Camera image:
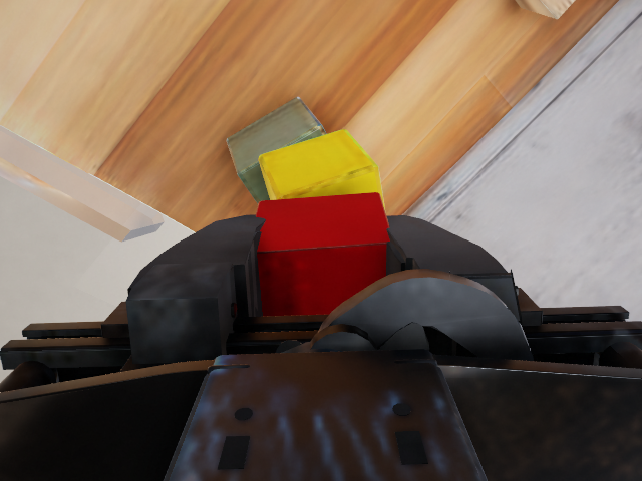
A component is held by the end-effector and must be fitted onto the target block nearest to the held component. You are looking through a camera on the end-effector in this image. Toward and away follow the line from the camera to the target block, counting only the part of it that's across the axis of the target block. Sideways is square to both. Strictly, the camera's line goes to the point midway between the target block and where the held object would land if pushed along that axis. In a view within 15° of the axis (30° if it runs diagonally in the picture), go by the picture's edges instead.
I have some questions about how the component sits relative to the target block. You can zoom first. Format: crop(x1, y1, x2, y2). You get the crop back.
crop(110, 80, 460, 430)
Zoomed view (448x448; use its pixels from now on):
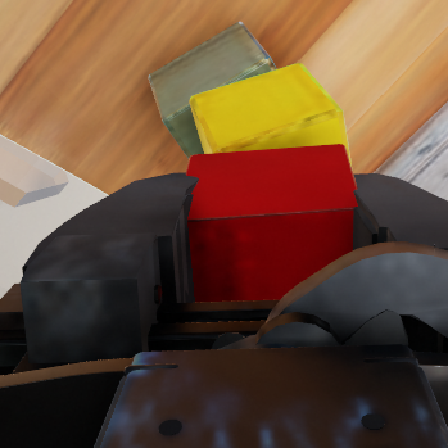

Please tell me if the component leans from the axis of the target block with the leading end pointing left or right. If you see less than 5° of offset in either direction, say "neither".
Right

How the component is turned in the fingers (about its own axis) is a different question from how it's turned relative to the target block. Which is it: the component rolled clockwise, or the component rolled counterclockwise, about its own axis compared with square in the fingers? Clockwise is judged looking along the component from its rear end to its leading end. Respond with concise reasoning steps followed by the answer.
Across its leading end, its midline runs from [198, 220] to [347, 209]
Square in the fingers, that would run from [197, 217] to [347, 212]
So it's rolled about 3° counterclockwise
Final answer: Counterclockwise

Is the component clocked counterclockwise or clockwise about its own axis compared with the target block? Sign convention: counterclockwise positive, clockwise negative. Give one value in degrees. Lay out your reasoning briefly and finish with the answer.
Across its leading end, its midline runs from [198, 220] to [347, 209]
Matched to the target block, that would run from [200, 229] to [346, 200]
So it's rolled about 8° clockwise
Final answer: -8

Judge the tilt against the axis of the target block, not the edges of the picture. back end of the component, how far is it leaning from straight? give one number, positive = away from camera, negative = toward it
-14°

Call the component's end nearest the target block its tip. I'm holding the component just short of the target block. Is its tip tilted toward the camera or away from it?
Away from the camera.

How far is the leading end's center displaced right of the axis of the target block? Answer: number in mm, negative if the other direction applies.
-6.4

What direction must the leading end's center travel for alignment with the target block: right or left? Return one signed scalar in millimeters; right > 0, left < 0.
6.4

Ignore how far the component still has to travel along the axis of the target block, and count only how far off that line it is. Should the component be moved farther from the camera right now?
Yes
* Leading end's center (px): [272, 214]
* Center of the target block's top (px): [292, 186]
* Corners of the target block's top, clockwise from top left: [212, 150], [345, 108], [361, 218], [243, 258]
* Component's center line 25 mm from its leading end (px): [273, 280]
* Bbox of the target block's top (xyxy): [212, 108, 361, 258]
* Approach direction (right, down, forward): [-0.27, -0.52, 0.81]
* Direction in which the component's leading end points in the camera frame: [0.00, -0.42, 0.91]
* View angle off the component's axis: 26°
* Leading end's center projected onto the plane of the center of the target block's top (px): [255, 181]
